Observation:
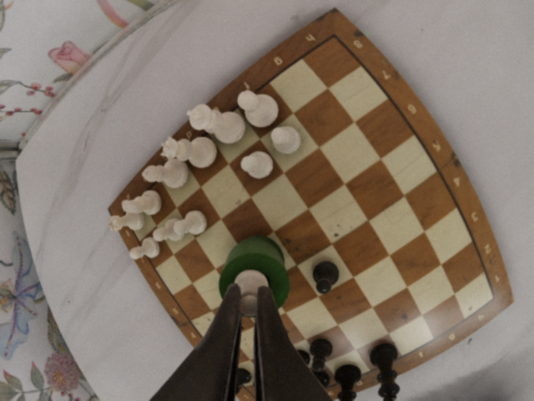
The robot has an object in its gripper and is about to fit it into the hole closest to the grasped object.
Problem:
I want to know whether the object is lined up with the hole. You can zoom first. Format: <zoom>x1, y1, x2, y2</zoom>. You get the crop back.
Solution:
<zoom>200, 230, 300, 330</zoom>
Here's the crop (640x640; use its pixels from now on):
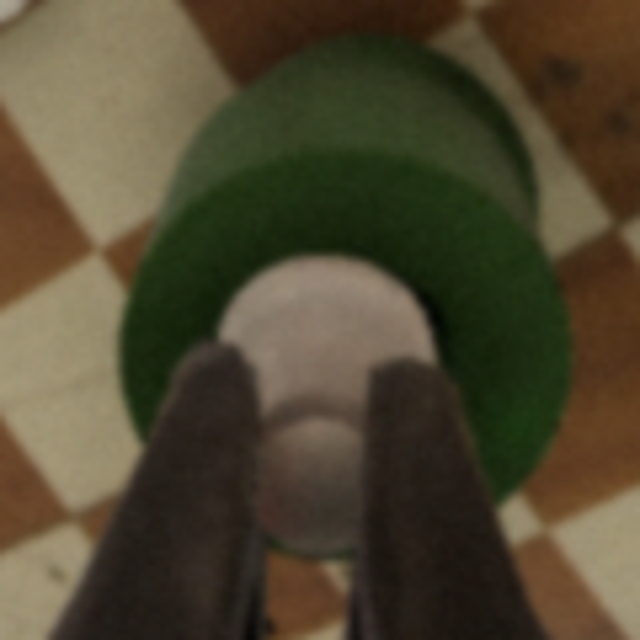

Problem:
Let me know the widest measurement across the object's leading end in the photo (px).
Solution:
216 px

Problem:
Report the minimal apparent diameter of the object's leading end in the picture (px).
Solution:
190 px

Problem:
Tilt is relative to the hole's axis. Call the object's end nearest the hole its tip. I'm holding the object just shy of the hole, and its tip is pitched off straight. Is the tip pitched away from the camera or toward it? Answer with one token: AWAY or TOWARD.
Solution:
TOWARD

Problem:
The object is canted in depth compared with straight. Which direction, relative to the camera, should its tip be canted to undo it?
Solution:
Away from the camera

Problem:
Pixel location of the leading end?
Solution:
x=325, y=351

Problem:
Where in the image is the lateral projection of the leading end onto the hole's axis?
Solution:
x=345, y=373

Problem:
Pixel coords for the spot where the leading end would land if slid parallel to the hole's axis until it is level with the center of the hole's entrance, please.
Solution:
x=325, y=346

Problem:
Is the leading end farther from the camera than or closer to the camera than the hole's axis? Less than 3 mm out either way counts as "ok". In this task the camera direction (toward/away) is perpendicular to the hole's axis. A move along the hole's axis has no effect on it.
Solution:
ok

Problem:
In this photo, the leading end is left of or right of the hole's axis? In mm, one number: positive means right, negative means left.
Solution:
-1.5

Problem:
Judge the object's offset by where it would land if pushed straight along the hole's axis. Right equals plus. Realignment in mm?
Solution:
1.5 mm

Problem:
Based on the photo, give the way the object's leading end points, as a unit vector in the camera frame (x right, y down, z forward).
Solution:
[-0.04, -0.12, 0.99]

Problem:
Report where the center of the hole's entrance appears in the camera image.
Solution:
x=345, y=368
